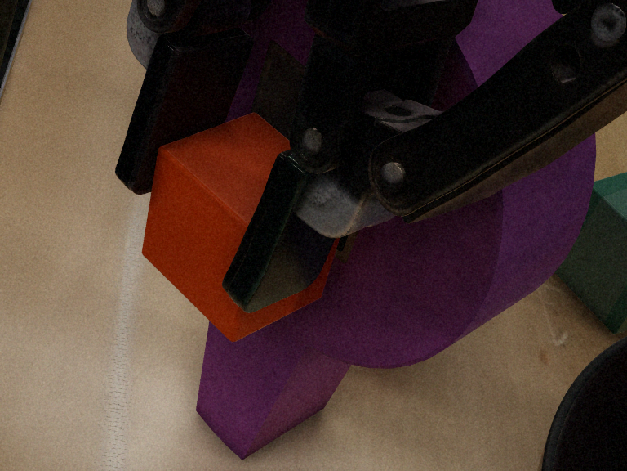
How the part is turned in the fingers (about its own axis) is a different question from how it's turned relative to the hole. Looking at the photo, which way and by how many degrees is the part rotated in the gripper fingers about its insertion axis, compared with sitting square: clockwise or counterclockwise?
counterclockwise, 2.9°
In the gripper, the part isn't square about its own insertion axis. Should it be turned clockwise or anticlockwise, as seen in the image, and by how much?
clockwise, 2.9°
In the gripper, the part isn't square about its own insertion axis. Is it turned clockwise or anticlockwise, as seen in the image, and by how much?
anticlockwise, 2.9°
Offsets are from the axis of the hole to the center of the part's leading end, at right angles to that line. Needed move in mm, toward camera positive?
5.4 mm
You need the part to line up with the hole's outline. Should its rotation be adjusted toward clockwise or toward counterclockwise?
It should be adjusted toward clockwise.
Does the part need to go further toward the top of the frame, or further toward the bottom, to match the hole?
Further toward the top
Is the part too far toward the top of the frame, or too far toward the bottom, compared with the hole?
Too far toward the bottom
